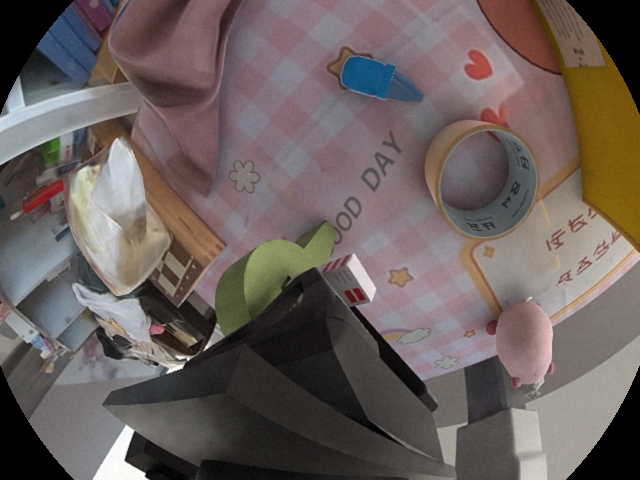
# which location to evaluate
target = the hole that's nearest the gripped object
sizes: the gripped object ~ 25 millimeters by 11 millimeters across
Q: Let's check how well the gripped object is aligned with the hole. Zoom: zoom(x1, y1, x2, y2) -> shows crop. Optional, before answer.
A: zoom(250, 230, 380, 360)
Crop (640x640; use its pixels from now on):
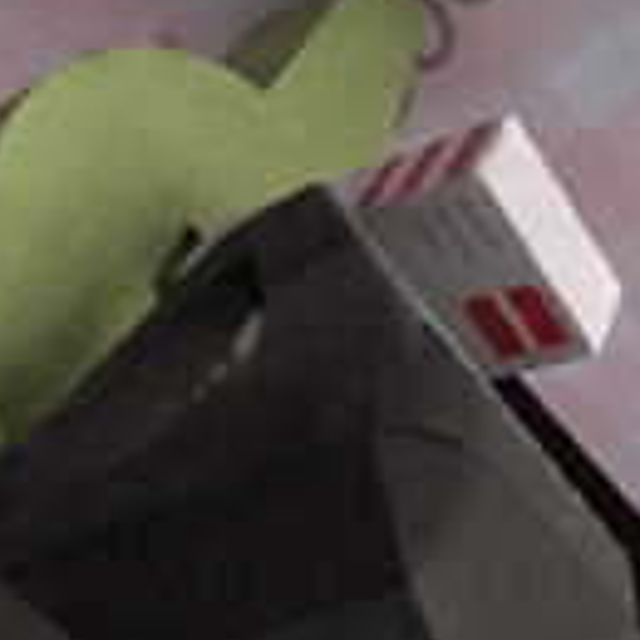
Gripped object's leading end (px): (252, 320)
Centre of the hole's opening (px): (238, 326)
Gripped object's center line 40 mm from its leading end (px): (510, 249)
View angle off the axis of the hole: 49 degrees
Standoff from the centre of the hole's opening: 2.8 mm
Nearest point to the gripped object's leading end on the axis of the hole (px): (254, 320)
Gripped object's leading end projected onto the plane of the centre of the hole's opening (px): (236, 327)
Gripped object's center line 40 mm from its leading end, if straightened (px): (514, 209)
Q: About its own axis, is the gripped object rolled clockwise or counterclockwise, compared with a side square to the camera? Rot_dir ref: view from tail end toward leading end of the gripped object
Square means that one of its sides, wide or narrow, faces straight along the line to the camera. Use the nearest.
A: Counterclockwise
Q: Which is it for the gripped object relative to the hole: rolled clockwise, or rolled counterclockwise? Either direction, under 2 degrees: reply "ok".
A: Clockwise
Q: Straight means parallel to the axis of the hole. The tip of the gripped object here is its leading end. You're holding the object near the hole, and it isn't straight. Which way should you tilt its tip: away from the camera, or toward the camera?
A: toward
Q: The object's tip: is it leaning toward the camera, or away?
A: away
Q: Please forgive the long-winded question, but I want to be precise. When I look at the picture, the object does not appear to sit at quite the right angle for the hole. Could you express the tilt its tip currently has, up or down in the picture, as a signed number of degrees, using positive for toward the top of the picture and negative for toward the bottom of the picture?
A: +5°
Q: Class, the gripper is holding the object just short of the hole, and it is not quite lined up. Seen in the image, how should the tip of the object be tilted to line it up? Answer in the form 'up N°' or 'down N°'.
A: down 5°
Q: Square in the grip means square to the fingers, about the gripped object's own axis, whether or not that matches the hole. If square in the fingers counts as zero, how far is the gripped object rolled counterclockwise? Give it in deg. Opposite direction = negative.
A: -6
